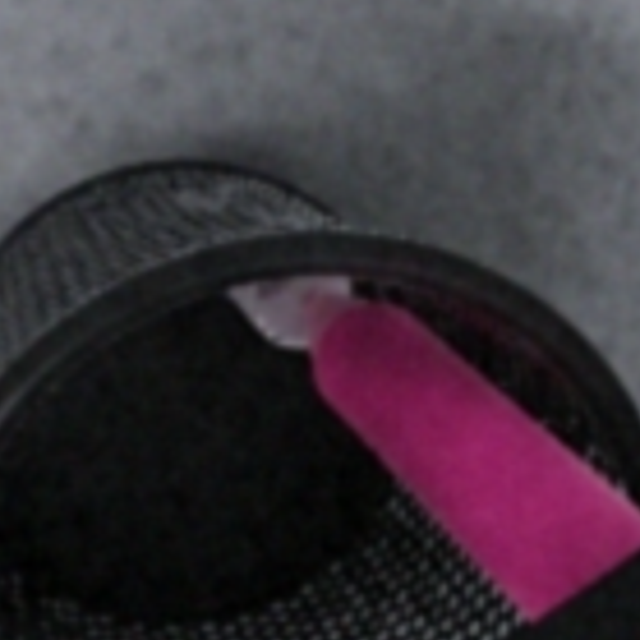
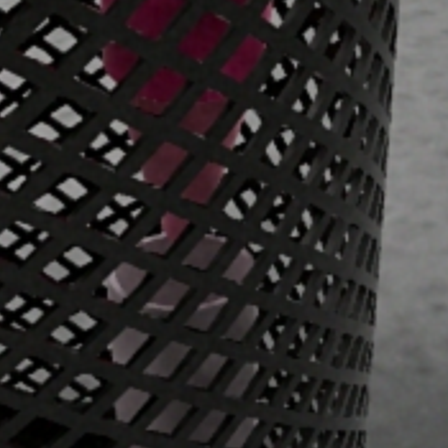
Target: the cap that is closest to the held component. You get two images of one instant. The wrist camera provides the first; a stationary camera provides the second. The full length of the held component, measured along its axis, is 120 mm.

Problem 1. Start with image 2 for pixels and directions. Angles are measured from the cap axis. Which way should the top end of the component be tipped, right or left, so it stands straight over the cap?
It should be tipped left.

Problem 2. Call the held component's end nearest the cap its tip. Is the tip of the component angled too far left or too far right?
Too far left

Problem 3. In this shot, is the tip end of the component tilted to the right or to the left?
It's tilted to the left.

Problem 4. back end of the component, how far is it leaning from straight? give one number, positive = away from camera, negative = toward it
-10°
